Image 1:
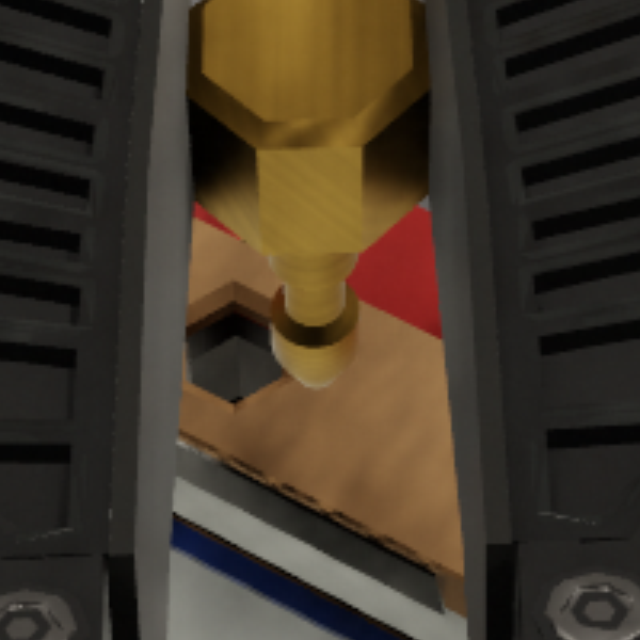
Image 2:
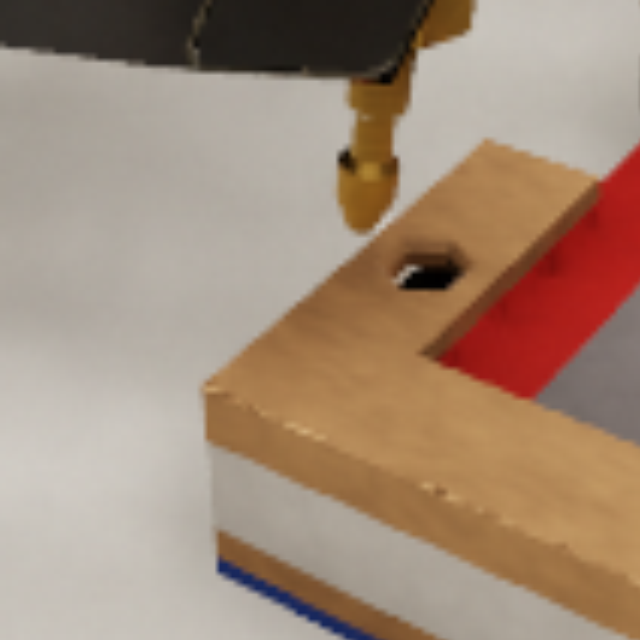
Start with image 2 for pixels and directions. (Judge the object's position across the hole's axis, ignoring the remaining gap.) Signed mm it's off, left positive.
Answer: 6.5 mm
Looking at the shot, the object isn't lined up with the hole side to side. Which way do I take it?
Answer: Right
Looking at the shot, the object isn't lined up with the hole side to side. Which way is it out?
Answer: Left
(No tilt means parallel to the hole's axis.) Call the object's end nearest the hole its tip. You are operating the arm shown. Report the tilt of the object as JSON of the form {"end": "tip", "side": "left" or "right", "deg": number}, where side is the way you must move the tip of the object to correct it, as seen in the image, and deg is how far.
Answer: {"end": "tip", "side": "right", "deg": 9}
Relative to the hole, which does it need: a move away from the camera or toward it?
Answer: away
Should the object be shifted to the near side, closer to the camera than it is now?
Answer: No
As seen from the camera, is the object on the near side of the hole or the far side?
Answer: near
